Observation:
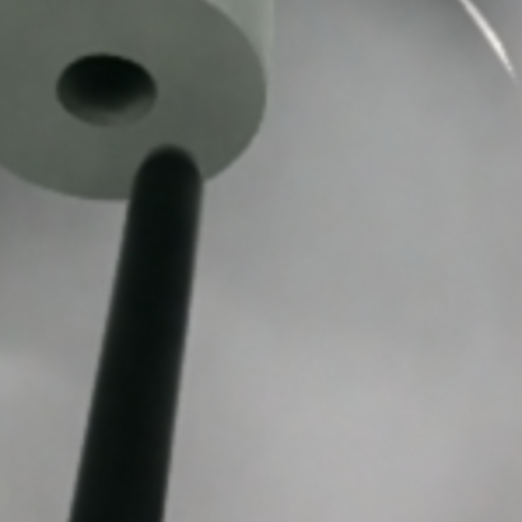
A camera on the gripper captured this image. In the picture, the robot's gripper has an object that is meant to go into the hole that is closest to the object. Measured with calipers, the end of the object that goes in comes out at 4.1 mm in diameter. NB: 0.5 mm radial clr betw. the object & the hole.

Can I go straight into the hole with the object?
Not yet. Tilt the object's tail end 3 degrees right, pivoting on its leading end. Move the object 3.7 mm left and 1.7 mm closer to the camera. Then push it straight in.
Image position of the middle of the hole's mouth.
(106, 91)
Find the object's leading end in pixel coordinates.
(172, 160)
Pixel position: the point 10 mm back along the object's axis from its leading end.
(150, 303)
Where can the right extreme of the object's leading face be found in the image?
(207, 164)
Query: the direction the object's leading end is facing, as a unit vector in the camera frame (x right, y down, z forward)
[0.13, -0.69, 0.71]
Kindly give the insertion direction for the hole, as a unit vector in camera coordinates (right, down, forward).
[0.07, -0.72, 0.70]
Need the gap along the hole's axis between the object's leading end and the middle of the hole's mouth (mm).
2.8
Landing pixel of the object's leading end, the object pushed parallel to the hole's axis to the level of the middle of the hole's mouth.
(175, 122)
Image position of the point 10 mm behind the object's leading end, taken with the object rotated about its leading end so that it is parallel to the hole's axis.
(161, 308)
